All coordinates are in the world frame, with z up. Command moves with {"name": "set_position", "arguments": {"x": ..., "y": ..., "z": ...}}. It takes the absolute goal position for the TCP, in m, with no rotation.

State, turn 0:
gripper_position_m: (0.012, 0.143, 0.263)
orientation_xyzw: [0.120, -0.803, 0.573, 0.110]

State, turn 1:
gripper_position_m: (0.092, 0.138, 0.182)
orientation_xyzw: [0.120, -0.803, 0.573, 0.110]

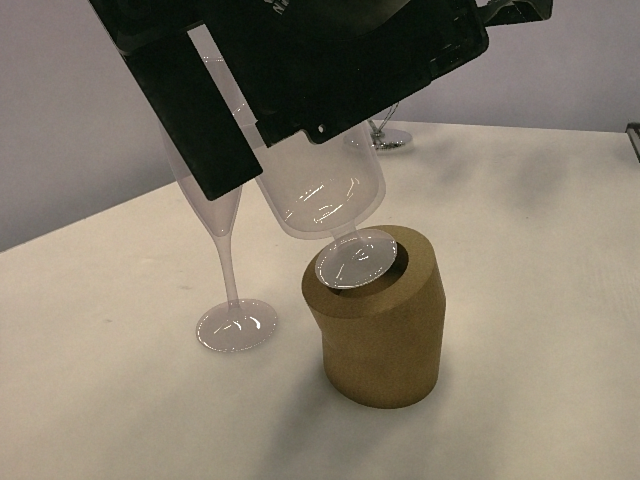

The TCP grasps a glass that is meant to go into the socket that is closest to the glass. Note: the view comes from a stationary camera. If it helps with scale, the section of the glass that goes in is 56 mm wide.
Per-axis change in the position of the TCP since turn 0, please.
(0.080, -0.005, -0.081)

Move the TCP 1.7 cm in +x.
{"name": "set_position", "arguments": {"x": 0.109, "y": 0.138, "z": 0.182}}
